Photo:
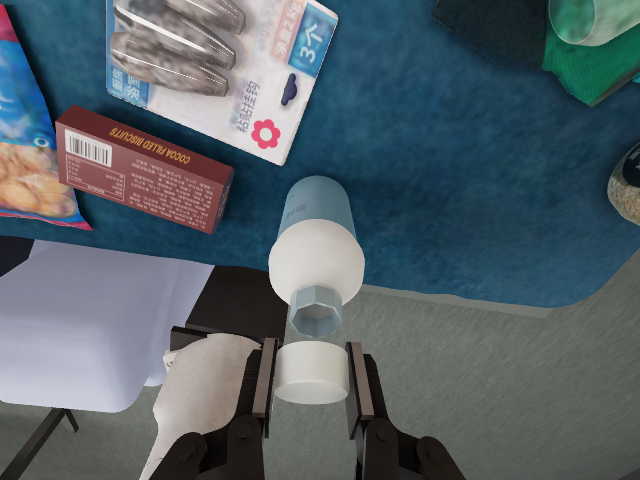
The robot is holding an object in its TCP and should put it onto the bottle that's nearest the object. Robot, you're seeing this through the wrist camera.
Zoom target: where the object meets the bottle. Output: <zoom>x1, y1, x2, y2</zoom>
<zoom>250, 290, 390, 430</zoom>
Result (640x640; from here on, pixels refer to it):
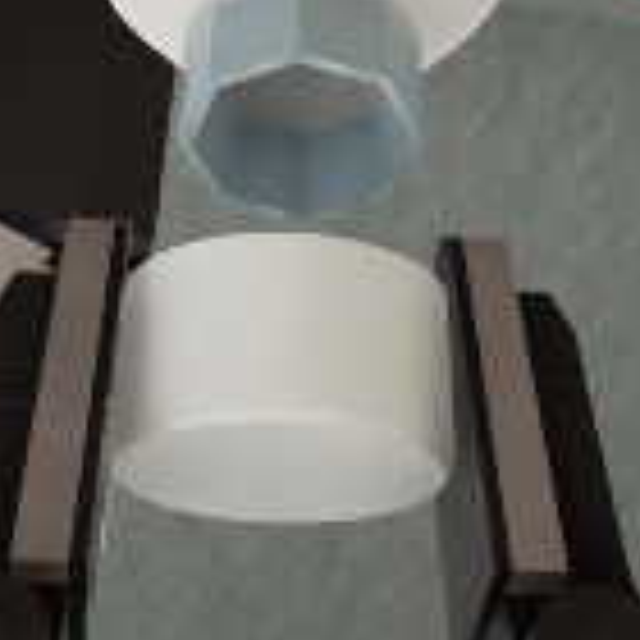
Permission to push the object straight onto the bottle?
No. Swing the object's rear end 14° towards the camera, pivoting on its leading end. Move the object 2 mm right and 2 mm towards the camera. Then guide it straight on.
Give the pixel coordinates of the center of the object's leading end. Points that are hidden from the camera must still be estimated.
(285, 303)
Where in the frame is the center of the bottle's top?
(302, 142)
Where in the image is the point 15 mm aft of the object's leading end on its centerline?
(280, 450)
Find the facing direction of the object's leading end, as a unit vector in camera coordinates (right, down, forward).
[0.01, -0.72, 0.70]
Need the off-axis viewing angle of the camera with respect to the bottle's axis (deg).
48°
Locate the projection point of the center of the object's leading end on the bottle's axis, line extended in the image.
(300, 289)
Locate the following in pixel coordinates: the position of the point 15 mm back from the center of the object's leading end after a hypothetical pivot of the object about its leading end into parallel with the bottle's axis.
(282, 434)
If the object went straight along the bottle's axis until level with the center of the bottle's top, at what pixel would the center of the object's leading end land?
(288, 156)
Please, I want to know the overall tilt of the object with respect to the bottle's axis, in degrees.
14°
